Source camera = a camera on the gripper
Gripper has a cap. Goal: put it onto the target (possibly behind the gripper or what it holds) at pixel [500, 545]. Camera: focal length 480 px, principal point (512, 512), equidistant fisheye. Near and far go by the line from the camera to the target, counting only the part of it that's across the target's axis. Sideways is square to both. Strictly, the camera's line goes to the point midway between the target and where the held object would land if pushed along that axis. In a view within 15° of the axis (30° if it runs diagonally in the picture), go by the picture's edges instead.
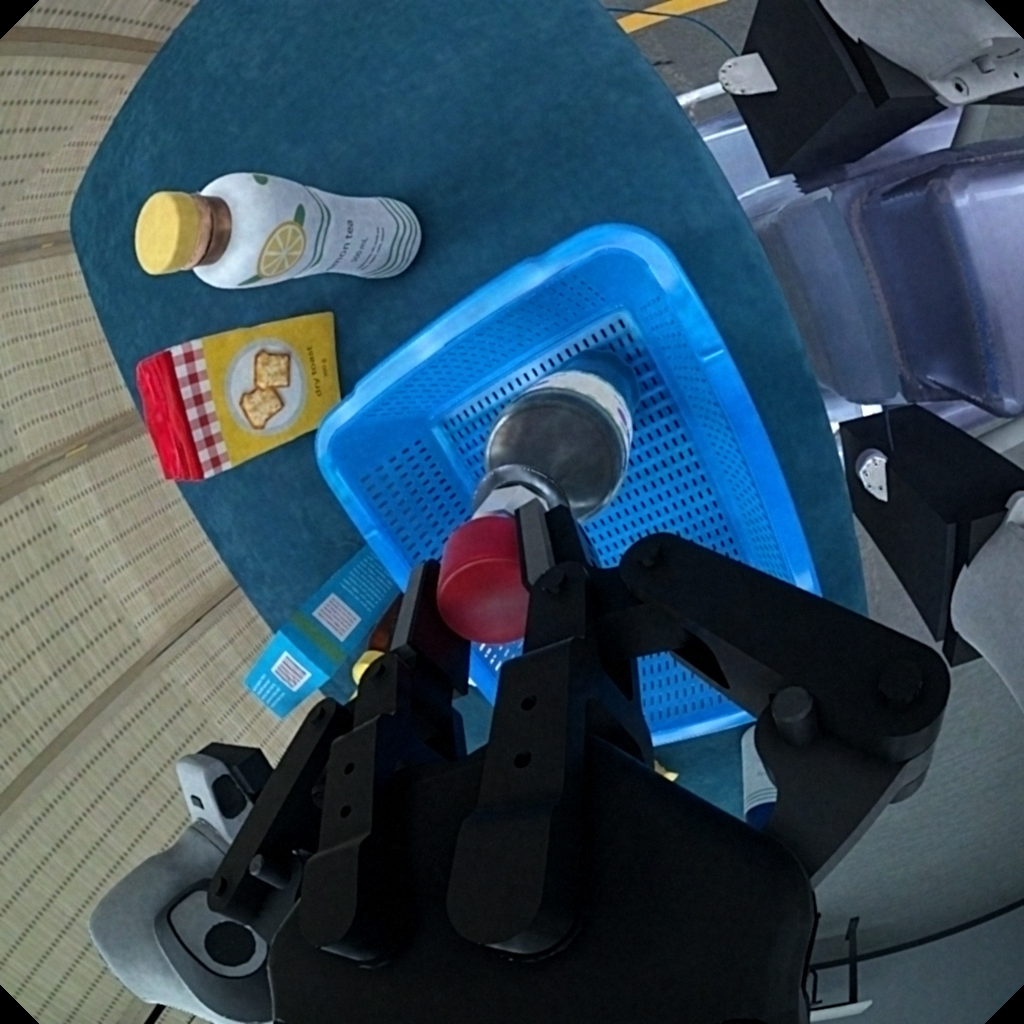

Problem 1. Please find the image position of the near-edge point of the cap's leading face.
(516, 520)

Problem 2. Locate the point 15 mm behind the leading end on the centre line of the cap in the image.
(494, 591)

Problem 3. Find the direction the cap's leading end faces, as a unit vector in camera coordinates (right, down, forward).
[-0.04, -0.45, 0.89]

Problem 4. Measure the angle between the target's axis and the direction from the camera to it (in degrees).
35

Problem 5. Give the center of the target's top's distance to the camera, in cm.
14.2 cm

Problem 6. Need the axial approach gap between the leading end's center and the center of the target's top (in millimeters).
5.2

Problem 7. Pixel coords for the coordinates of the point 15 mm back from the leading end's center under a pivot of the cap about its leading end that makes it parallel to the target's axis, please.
(475, 590)

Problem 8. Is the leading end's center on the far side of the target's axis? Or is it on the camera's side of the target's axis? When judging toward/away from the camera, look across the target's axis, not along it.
Far side

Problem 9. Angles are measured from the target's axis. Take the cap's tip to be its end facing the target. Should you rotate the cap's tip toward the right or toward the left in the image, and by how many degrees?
Toward the right, 17°

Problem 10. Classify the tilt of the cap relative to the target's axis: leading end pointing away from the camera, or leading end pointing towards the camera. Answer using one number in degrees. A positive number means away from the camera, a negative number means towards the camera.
9
